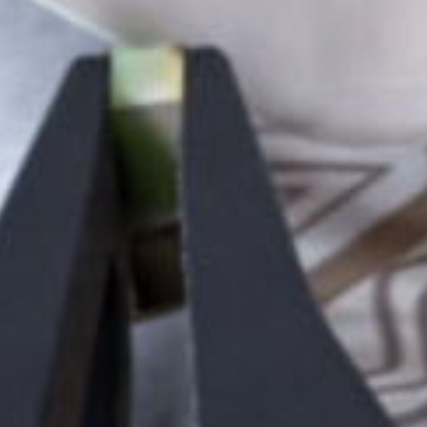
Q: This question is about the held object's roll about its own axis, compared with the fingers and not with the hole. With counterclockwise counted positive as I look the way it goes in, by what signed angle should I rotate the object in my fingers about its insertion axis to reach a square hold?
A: -7°
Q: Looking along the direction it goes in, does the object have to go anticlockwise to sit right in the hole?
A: Yes
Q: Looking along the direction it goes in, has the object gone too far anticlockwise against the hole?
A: No
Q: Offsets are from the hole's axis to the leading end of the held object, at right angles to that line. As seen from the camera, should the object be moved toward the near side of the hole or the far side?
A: far
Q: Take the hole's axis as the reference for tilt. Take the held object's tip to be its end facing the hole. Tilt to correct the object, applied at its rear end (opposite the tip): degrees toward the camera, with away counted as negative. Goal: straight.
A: 22°
